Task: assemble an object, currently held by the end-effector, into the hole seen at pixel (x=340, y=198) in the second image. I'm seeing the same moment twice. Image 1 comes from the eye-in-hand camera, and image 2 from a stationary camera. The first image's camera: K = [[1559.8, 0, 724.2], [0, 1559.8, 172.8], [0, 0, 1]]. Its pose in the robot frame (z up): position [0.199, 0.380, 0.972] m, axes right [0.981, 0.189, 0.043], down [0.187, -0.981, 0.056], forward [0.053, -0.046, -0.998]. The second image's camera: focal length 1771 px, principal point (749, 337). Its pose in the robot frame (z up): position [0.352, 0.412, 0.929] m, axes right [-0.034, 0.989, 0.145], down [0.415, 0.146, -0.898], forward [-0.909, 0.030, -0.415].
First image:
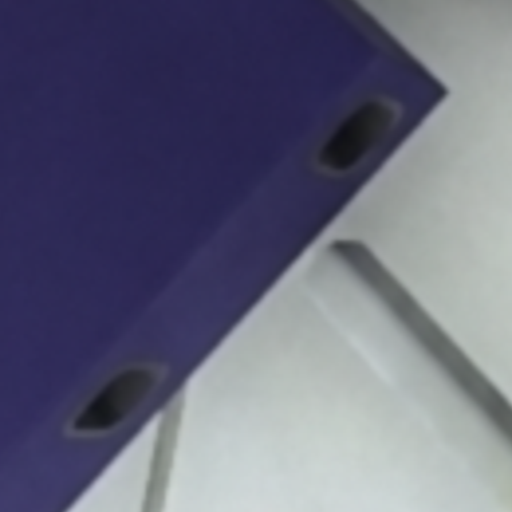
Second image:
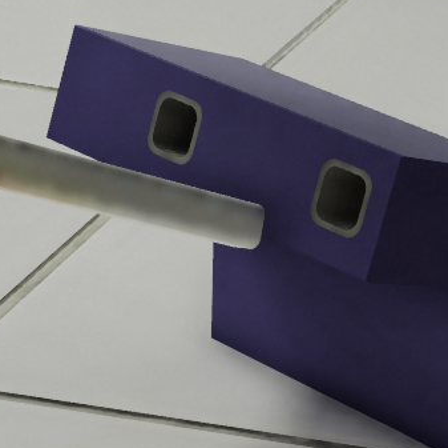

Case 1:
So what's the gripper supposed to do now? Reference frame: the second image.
Swing the object's rear end 7° toward the bottom of the picture, pivoting on its leading end. Turn it 13° clockwise, as seen from its rear end. Shift the object 3.9 mm toward the top of the picture and 10.5 mm toward the viewer. Then push it straight in.
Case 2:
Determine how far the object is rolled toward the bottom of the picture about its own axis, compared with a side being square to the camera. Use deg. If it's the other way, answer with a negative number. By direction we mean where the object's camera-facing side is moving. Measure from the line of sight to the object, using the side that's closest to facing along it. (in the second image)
-6
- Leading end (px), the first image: (332, 264)
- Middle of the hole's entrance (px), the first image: (357, 136)
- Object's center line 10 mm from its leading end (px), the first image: (414, 354)
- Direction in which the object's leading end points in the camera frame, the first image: [-0.69, -0.64, 0.35]
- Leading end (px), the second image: (245, 225)
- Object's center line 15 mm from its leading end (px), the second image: (140, 198)
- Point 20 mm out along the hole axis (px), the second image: (197, 181)
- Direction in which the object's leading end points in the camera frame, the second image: [0.44, 0.12, 0.89]
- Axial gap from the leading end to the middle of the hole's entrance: 2.7 mm
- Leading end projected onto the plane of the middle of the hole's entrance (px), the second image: (263, 227)
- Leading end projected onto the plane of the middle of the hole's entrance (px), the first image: (309, 241)
